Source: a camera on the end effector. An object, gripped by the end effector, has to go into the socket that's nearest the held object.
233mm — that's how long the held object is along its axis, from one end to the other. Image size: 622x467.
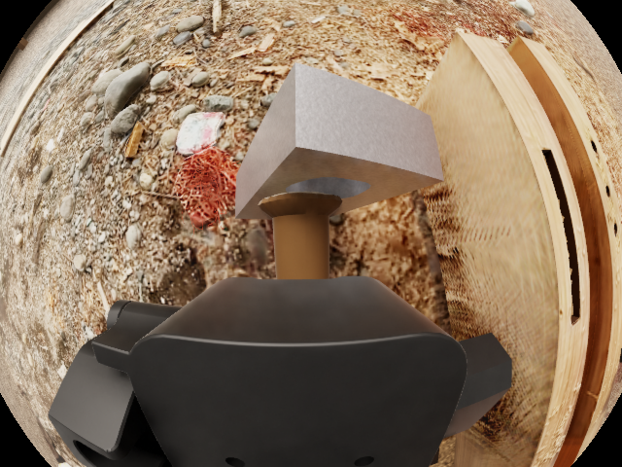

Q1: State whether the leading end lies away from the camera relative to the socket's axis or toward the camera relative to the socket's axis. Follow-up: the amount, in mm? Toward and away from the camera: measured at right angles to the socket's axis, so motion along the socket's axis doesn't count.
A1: Hard to tell from this view: probably between 5.0 mm toward and 6.0 mm away. A closer look or another angle would help.
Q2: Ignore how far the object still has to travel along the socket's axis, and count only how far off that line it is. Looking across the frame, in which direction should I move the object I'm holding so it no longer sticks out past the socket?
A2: To the right.
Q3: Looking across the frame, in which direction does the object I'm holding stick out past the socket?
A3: To the left.
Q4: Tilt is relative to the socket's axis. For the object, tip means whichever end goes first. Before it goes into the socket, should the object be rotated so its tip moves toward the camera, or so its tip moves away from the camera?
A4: It should be rotated so its tip moves away from the camera.
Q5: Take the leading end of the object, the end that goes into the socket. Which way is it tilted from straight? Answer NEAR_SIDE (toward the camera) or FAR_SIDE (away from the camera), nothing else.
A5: NEAR_SIDE
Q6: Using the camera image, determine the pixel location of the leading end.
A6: [300, 195]
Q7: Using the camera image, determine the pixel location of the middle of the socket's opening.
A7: [328, 190]
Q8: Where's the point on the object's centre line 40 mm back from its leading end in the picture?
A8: [302, 257]
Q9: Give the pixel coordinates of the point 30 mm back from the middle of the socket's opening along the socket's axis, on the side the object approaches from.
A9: [330, 236]
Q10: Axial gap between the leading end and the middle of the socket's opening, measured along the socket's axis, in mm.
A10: 2.7 mm
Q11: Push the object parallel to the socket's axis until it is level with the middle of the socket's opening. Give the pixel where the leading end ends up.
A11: [299, 191]
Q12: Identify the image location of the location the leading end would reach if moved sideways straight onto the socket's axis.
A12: [328, 194]
